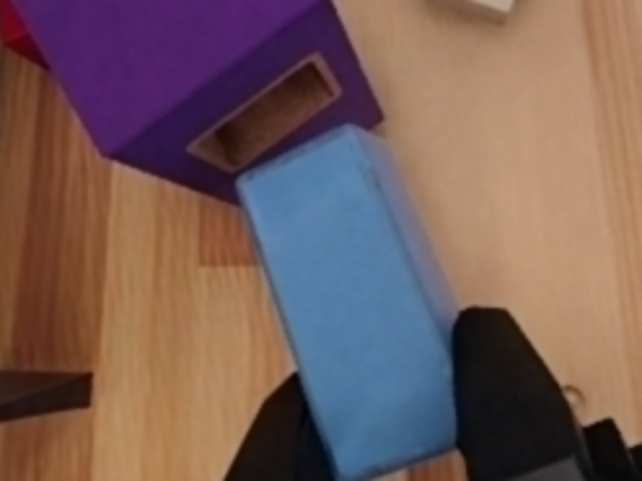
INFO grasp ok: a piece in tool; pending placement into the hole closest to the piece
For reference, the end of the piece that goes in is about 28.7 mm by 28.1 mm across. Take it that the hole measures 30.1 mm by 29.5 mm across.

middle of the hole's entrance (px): (271, 118)
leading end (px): (312, 156)
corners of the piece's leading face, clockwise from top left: (229, 177), (349, 118), (386, 138), (283, 187)
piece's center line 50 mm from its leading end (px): (405, 393)
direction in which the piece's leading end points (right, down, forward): [-0.35, -0.86, 0.36]
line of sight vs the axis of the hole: 71°
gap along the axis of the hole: 1.3 cm
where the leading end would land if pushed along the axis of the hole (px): (280, 111)
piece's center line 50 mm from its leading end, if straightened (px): (458, 363)
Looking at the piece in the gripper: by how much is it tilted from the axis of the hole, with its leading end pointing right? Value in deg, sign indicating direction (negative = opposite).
13
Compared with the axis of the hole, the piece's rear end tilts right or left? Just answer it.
left
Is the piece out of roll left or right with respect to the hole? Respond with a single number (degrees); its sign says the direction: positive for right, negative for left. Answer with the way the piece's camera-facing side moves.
-10
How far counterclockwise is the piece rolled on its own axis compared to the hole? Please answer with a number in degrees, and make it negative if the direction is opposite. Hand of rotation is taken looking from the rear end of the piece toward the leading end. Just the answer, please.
10
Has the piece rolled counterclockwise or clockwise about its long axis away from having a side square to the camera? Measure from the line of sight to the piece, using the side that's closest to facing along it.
counterclockwise
